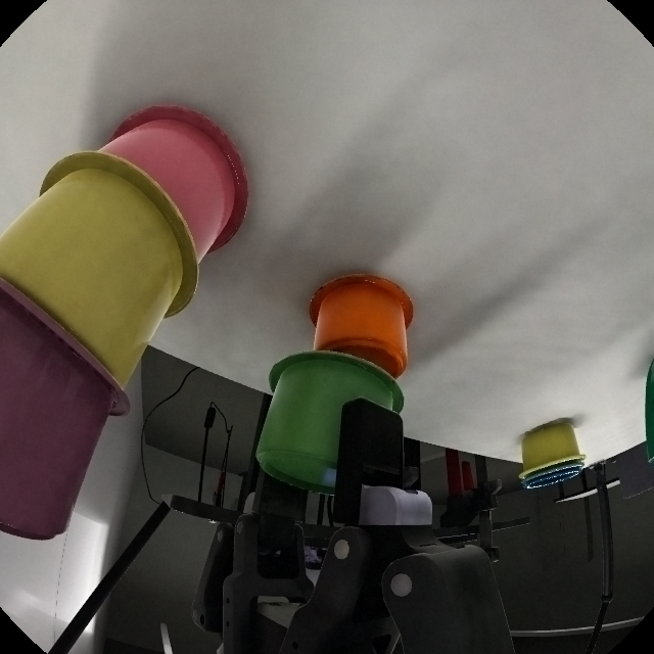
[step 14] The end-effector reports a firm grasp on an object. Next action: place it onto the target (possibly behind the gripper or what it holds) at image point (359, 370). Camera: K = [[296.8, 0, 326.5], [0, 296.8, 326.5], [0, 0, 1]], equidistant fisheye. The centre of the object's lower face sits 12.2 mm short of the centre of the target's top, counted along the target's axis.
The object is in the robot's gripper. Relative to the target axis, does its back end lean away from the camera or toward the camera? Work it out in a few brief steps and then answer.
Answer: Leading end at [335, 393]
30 mm back along its center line: [318, 462]
If it were straight, that would be at [328, 466]
The difference has a component of 1.7 px toward the camera
At about 0.63 px/mm, that's 1.7 / 0.63 = 2.7 mm
Its back end leans asin(2.7 / 30) = 5° that way, so its leading end points away from the camera
=> Toward

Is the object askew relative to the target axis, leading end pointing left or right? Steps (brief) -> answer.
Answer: Leading end at [335, 393]
30 mm back along its center line: [318, 462]
If it were straight, that would be at [328, 466]
The difference has a component of 9.7 px left
At about 2.82 px/mm, that's 9.7 / 2.82 = 3.4 mm
Its back end leans asin(3.4 / 30) = 7° that way, so its leading end points right
=> Right
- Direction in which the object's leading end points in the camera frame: [0.21, -0.70, 0.69]
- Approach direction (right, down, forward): [0.09, -0.77, 0.63]
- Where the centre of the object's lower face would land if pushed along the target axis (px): [337, 368]
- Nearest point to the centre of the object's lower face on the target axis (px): [358, 395]
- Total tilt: 8 degrees
